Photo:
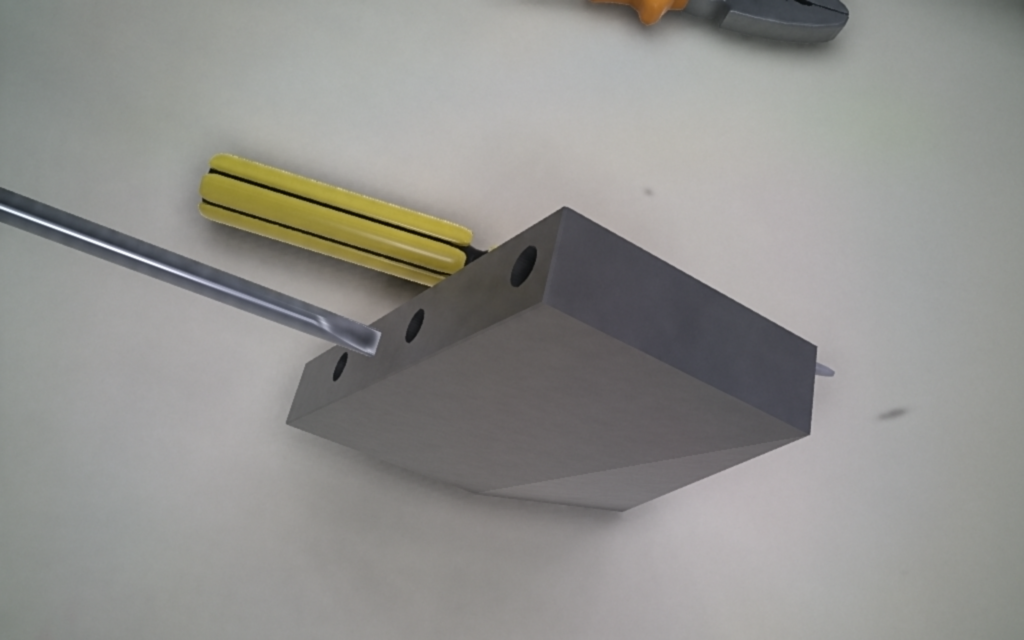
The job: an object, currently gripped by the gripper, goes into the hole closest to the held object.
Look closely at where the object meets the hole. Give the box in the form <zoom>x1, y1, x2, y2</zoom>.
<zoom>170, 220, 470, 520</zoom>
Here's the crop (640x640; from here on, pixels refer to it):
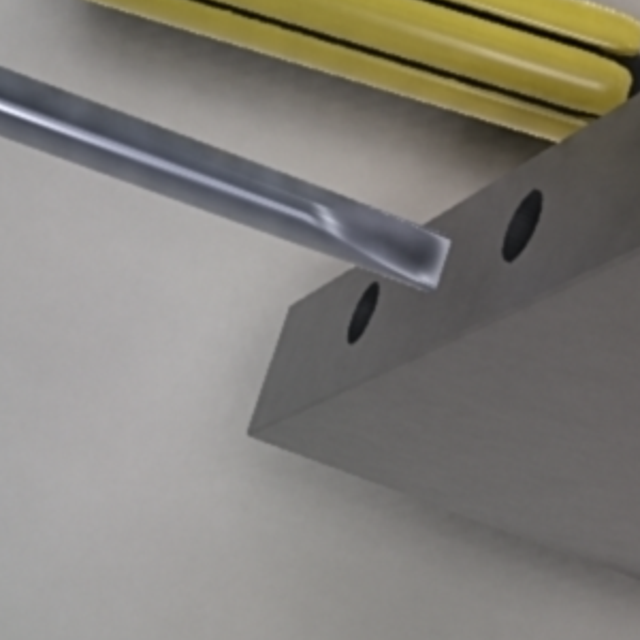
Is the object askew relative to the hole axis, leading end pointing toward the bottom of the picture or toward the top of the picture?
up
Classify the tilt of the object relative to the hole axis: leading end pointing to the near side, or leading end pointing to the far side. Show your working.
If it were straight, the object would be seen about 73° from end-on
It's seen about 79° from end-on
Its back end leans 79 - 73 = 6° to the far side, so its leading end points to the near side
So: near side
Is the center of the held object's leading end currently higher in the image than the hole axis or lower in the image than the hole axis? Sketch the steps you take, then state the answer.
Leading end at [442, 264], hole at [522, 225]
Gap along the axis ≈ 4.9 mm
Pushed straight in, it lands at [494, 287]
Its miss has a component of 67.6 px toward the bottom of the picture
Scale that way ≈ 12.13 px/mm
Offset = 67.6 / 12.13 = 5.6 mm
So: lower
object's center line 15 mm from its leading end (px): [265, 199]
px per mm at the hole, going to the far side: 4.0
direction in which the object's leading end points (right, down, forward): [0.88, 0.35, 0.32]
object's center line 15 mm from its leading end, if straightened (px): [272, 192]
